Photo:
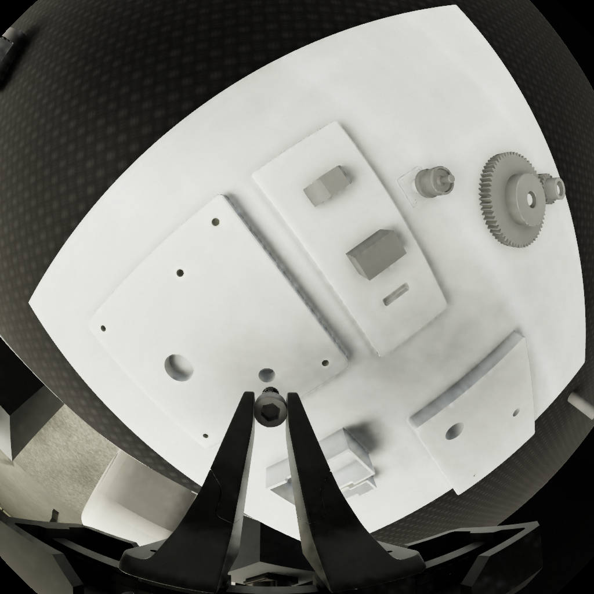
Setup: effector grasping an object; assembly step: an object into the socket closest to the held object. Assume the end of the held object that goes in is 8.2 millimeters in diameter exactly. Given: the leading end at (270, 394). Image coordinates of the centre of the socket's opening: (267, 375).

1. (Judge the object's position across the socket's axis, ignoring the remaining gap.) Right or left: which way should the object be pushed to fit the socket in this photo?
It should be pushed to the left.
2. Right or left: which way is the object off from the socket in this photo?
It's off to the right.
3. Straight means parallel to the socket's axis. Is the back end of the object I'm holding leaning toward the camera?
Yes.
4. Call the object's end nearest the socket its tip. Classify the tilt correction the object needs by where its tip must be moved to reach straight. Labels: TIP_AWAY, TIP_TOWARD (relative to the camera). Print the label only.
TIP_TOWARD
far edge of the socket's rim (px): (266, 382)
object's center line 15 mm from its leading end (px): (270, 403)
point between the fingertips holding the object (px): (270, 396)
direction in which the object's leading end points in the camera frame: [-0.10, 0.11, 0.99]
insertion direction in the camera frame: [-0.07, -0.26, 0.96]
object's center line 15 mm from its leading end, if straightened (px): (270, 414)
